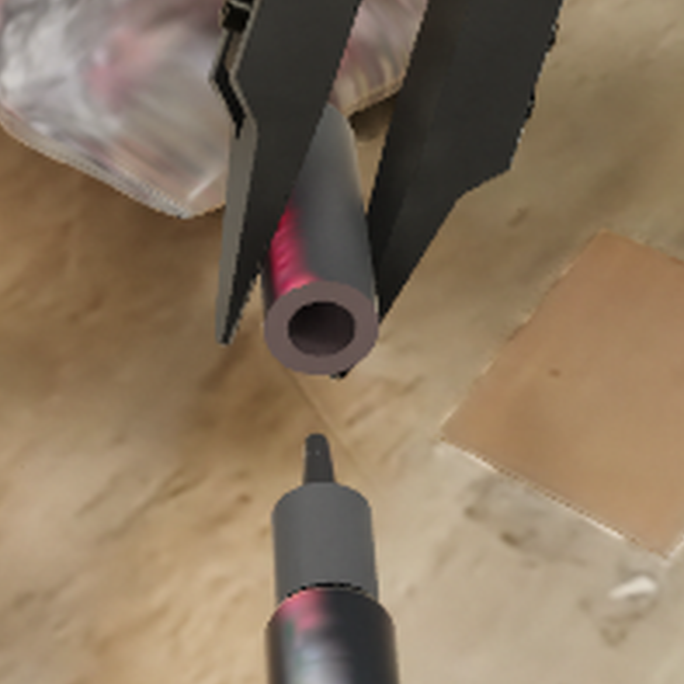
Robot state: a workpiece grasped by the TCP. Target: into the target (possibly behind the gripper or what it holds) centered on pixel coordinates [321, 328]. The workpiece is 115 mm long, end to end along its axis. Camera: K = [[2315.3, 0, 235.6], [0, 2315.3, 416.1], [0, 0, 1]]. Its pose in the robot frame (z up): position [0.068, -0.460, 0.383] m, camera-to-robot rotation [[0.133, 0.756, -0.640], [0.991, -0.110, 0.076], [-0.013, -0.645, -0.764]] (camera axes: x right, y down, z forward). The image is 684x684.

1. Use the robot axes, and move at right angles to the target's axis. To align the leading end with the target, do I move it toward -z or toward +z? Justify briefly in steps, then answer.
Move to the right ≈ 2.0 mm, along [0.08, 0.99, 0.08]
Move further from the camera ≈ 7.1 mm, along [0.21, 0.06, -0.98]
z: 2.0 × 0.08 + 7.1 × -0.98 = -6.8 mm
Answer: -z
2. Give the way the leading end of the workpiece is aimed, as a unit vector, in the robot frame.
[-0.99, 0.11, -0.08]
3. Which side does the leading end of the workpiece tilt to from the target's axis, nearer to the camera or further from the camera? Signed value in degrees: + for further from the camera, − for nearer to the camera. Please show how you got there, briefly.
Leading end at (316, 440)
30 mm back along its center line: (329, 635)
If it were straight, that would be at (331, 613)
The difference has a component of 23.1 px further from the camera
At about 6.65 px/mm, that's 23.1 / 6.65 = 3.5 mm
Its back end leans asin(3.5 / 30) = 7° that way, so its leading end points nearer to the camera
Answer: -7
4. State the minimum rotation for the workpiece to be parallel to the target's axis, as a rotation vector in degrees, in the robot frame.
[-1, -7, 0]
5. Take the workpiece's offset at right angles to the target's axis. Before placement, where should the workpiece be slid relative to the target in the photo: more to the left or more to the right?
It should be slid more to the right.
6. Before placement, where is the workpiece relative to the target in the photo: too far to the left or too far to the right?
It's too far to the left.
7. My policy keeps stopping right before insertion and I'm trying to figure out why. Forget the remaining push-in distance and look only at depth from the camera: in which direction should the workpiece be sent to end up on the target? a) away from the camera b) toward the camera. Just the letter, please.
a
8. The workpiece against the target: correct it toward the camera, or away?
away
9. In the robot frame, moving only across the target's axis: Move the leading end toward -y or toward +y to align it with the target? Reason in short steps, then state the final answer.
Move to the right ≈ 2.0 mm, along [0.08, 0.99, 0.08]
Move further from the camera ≈ 7.1 mm, along [0.21, 0.06, -0.98]
y: 2.0 × 0.99 + 7.1 × 0.06 = 2.4 mm
Answer: +y
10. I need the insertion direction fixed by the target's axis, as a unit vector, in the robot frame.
[-0.98, 0.10, -0.20]
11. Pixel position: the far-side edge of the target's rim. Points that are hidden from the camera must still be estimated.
(324, 356)
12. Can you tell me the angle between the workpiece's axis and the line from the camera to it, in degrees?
46°
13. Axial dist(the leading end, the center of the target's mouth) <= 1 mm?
no
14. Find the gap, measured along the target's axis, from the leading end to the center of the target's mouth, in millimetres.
31.8 mm
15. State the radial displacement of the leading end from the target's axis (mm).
7.4 mm
